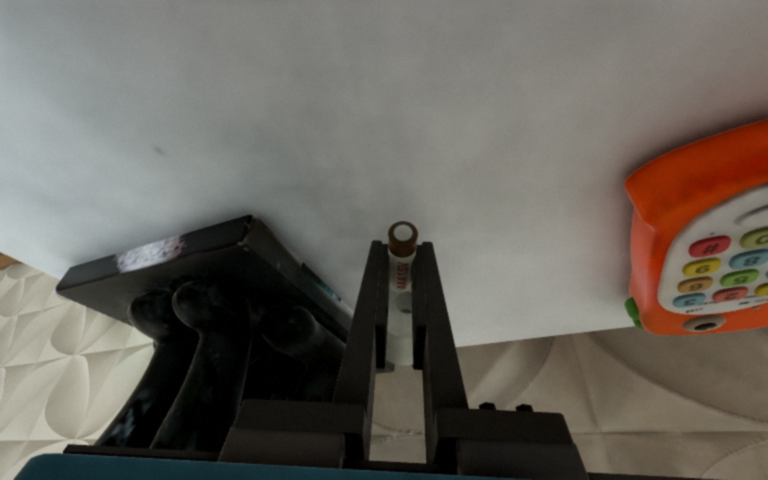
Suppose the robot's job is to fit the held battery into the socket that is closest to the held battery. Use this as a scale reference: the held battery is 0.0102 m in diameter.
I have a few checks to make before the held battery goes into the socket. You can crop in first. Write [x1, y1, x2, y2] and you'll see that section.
[340, 200, 460, 320]
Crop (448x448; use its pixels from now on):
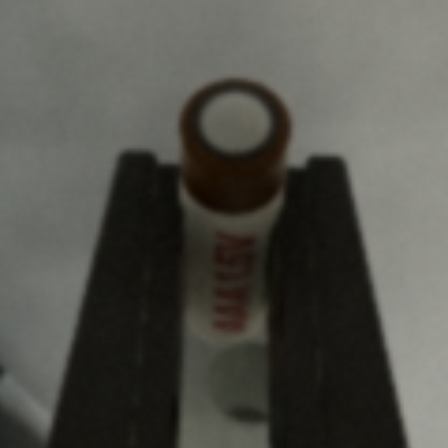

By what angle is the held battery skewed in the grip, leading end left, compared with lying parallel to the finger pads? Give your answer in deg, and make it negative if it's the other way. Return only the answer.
0
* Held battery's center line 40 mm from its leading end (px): (234, 139)
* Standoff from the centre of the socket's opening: 12 mm
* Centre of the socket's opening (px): (251, 381)
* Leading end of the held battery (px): (225, 305)
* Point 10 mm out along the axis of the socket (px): (256, 341)
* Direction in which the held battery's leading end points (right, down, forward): [0.02, 0.49, 0.87]
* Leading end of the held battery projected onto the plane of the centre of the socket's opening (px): (221, 353)

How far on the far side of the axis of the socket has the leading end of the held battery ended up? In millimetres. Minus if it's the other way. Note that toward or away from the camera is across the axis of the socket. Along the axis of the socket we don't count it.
3

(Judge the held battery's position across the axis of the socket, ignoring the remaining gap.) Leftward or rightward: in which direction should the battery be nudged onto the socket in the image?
Rightward

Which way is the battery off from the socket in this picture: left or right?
left
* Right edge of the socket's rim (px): (297, 387)
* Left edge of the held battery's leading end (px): (182, 301)

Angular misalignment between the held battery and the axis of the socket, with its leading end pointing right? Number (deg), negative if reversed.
0

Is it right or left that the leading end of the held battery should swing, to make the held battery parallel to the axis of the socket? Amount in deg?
0°
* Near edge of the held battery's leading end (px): (220, 346)

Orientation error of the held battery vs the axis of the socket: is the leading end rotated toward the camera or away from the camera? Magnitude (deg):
Away, 9°
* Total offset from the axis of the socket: 5 mm
